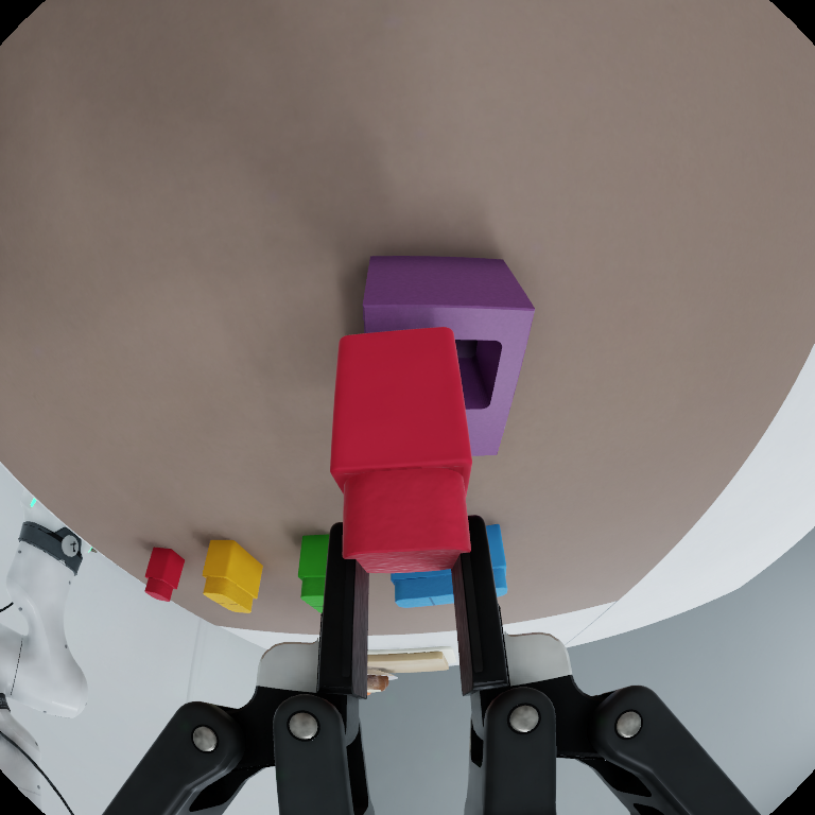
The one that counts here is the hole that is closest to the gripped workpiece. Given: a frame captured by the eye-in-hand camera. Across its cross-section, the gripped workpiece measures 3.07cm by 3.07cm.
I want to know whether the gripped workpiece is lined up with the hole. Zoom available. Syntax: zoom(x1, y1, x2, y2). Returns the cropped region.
zoom(210, 170, 700, 660)
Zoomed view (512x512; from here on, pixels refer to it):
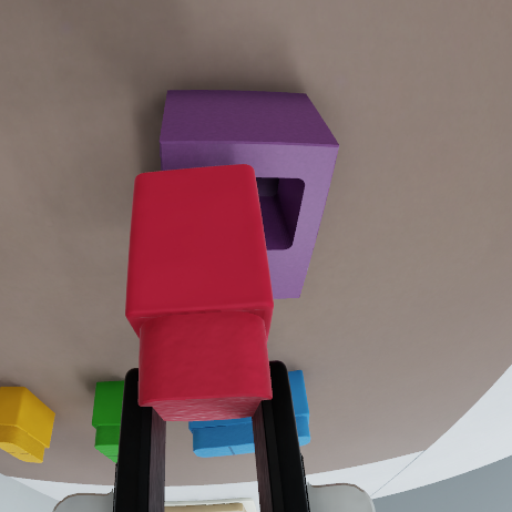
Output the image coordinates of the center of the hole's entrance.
[253, 216]
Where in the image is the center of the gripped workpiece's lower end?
[198, 206]
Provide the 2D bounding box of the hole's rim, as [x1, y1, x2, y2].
[206, 177, 306, 250]
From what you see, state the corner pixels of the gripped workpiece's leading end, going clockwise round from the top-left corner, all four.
[132, 172], [254, 162], [252, 235], [153, 243]
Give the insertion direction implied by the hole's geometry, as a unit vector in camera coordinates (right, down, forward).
[-0.03, -0.69, 0.72]
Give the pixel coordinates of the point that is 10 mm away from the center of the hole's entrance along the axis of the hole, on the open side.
[257, 236]
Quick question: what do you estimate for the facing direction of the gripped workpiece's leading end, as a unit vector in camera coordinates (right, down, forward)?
[-0.04, -0.82, 0.57]
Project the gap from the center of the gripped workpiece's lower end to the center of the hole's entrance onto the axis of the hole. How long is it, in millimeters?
15 mm
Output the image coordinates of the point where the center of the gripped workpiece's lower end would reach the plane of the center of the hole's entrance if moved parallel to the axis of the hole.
[197, 176]
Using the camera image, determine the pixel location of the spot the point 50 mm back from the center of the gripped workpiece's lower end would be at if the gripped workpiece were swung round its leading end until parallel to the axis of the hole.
[202, 369]
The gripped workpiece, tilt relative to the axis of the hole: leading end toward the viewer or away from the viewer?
Toward
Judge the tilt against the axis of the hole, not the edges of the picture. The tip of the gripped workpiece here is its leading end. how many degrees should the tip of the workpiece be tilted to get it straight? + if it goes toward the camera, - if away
-12°
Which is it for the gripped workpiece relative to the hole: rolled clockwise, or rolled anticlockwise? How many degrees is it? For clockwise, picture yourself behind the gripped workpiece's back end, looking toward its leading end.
Anticlockwise, 6 degrees
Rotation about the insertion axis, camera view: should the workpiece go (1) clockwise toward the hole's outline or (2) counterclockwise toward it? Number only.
1
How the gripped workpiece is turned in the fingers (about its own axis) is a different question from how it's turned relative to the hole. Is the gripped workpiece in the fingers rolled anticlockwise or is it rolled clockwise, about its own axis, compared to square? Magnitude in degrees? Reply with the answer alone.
Anticlockwise, 3 degrees
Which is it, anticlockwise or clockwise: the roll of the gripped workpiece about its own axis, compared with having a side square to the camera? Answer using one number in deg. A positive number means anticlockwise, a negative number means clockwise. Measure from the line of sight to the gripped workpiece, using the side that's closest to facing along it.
4
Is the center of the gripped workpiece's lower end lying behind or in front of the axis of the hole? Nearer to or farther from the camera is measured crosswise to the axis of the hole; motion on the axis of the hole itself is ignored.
In front
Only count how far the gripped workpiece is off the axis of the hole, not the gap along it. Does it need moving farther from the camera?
Yes.
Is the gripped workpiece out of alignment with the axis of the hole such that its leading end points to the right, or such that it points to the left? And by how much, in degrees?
Right, 1 degree
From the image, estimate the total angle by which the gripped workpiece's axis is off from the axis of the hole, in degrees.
12 degrees
